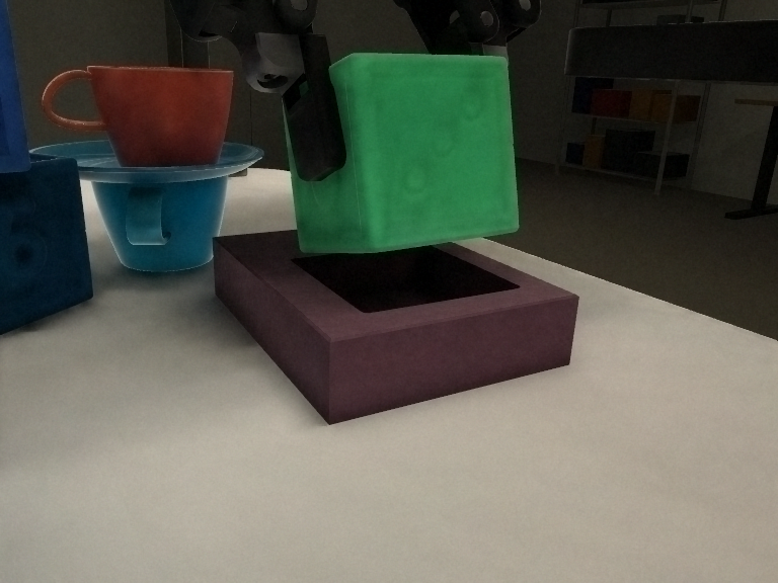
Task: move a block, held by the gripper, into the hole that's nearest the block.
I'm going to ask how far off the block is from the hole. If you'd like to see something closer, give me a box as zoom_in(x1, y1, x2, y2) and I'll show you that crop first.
zoom_in(260, 0, 670, 410)
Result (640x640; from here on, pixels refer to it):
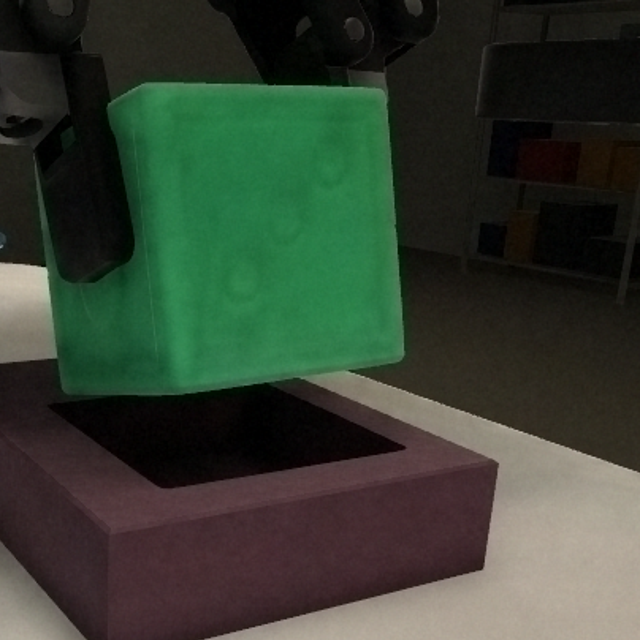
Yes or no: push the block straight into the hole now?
No. Tilt the block's tail end 9 degrees right and 12 degrees closer to the camera, pivoting on its lower end. Then guide it straight in.
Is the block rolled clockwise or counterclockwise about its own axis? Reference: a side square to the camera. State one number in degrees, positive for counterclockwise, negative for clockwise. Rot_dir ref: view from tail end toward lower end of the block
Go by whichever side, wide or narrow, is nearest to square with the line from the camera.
+31
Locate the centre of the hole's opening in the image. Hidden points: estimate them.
(219, 425)
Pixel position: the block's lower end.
(225, 379)
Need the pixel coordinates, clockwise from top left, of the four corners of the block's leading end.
(59, 395), (262, 367), (409, 361), (174, 396)
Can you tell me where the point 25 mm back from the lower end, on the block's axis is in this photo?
(212, 259)
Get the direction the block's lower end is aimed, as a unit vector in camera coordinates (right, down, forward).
[0.11, 0.99, 0.13]
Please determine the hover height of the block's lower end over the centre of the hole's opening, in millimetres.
10
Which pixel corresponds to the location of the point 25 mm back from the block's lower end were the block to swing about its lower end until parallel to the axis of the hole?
(231, 259)
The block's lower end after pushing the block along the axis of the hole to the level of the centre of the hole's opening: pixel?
(223, 425)
